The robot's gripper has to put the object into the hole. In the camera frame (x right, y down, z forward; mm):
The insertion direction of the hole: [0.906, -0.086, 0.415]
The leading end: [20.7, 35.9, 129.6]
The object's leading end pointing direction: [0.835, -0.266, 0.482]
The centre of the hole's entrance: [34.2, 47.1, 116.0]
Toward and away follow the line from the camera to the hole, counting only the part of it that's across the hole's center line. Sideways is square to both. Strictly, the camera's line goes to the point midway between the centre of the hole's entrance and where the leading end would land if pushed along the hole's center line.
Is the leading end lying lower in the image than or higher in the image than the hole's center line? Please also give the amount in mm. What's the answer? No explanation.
Higher, 18 mm
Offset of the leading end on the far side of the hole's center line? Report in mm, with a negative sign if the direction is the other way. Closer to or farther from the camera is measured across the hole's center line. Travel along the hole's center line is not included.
11
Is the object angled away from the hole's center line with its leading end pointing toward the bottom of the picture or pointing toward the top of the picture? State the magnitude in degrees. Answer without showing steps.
Up, 12°
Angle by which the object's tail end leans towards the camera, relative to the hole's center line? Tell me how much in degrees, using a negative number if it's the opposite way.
0
